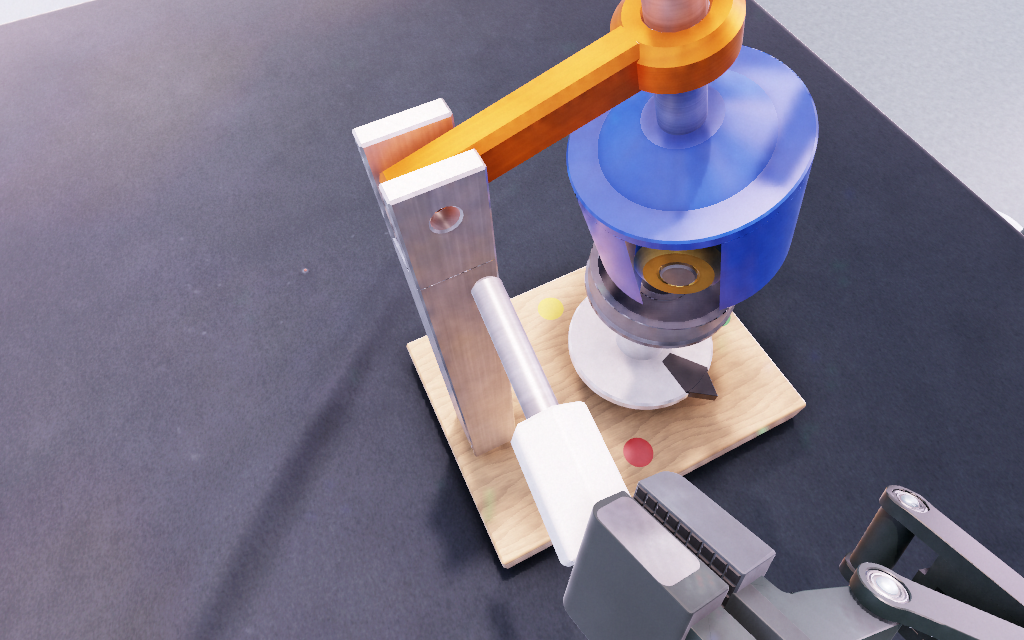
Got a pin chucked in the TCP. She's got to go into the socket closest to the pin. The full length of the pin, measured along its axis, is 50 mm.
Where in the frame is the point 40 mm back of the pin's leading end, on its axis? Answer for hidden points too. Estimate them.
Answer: (576, 487)
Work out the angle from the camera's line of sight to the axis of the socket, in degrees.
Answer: 51 degrees
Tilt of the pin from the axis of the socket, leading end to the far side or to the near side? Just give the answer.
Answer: near side
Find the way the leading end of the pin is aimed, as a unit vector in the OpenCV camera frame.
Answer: [-0.38, -0.83, 0.40]
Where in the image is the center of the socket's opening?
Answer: (445, 219)
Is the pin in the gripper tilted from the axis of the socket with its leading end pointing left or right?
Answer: right
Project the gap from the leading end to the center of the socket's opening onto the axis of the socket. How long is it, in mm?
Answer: 17.6 mm
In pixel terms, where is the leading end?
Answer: (484, 282)
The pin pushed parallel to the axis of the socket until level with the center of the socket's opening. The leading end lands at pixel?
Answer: (449, 217)
